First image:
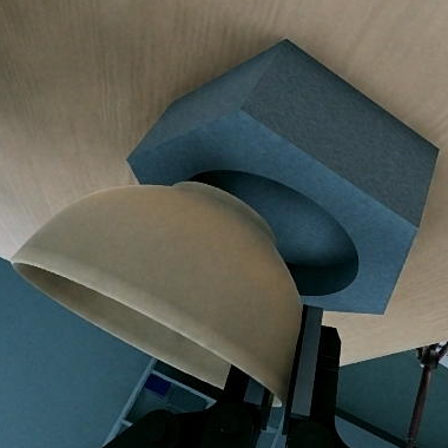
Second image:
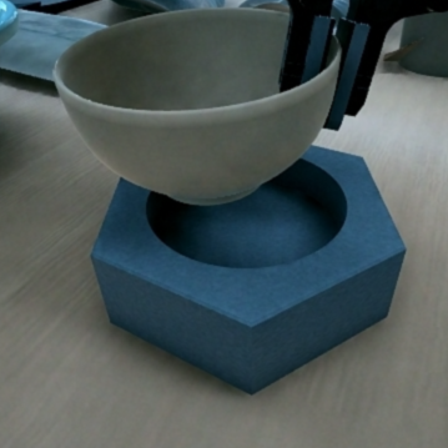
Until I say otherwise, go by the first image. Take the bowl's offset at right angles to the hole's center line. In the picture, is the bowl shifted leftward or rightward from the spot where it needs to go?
It's shifted leftward.
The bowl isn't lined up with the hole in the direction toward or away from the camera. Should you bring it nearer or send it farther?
Farther
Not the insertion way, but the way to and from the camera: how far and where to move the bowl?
6.8 mm farther from the camera
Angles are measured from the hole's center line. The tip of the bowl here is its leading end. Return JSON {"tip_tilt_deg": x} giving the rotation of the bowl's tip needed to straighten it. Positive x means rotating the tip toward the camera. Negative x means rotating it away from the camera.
{"tip_tilt_deg": -3}
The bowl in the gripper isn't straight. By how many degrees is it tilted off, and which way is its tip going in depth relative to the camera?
3°, tip toward the camera
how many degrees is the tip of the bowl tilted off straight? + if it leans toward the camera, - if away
+3°
